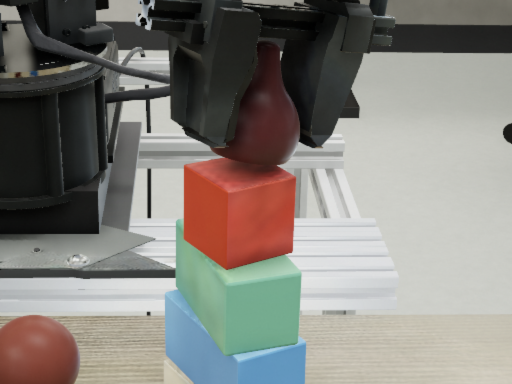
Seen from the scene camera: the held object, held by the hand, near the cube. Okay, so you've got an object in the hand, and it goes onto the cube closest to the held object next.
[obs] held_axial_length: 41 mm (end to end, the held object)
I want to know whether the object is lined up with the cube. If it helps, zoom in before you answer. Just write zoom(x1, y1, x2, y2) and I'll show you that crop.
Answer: zoom(120, 0, 360, 240)
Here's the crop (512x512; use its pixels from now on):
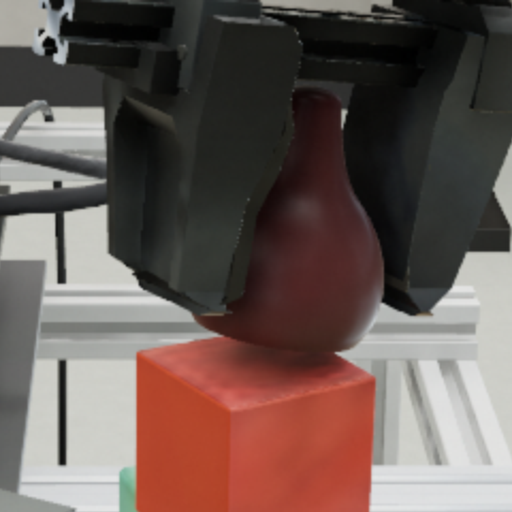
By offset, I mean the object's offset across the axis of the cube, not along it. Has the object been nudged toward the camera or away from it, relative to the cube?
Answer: Away from it
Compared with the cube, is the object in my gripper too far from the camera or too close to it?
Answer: It's too far from the camera.
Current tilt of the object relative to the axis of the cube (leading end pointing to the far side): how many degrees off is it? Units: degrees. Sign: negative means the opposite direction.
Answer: -7
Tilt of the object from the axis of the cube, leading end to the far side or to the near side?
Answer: Near side
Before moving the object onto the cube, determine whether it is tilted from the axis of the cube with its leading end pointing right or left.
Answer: Left
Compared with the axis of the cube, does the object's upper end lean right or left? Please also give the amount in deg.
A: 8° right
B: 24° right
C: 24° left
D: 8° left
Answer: A
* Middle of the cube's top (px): (256, 362)
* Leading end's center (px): (275, 329)
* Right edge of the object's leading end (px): (362, 343)
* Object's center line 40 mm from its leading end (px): (315, 90)
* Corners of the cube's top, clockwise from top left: (134, 350), (284, 321), (381, 375), (225, 408)
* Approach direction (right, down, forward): [-0.02, 0.93, 0.37]
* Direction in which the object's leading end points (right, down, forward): [-0.16, 0.95, 0.25]
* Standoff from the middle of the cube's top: 5 mm
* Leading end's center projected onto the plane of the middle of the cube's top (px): (274, 358)
